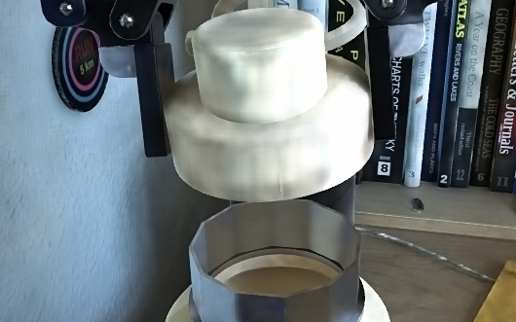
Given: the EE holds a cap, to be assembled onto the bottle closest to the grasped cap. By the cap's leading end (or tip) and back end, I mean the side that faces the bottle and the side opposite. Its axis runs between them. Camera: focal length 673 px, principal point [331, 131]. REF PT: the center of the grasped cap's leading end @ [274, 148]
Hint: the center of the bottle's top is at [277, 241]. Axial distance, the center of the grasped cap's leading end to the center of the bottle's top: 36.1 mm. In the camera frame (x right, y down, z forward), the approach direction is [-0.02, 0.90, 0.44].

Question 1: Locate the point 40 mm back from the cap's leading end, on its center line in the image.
[262, 41]
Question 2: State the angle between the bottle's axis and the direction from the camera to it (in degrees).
54.8°
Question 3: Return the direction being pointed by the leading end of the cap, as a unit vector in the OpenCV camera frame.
[0.06, 0.88, 0.47]
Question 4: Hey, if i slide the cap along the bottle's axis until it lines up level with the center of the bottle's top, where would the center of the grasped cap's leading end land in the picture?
[276, 232]
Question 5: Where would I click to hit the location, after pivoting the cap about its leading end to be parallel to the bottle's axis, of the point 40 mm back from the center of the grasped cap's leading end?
[272, 39]
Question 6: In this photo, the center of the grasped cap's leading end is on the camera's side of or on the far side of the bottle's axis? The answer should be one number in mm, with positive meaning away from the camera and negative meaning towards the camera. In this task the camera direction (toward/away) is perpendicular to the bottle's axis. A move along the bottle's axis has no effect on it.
6
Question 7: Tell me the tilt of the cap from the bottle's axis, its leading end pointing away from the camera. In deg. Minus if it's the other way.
1.6
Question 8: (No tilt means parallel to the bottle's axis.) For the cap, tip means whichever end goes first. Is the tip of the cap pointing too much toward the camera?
No
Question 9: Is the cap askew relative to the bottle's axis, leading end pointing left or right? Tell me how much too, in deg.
Right, 4.6°
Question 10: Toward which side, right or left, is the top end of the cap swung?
left
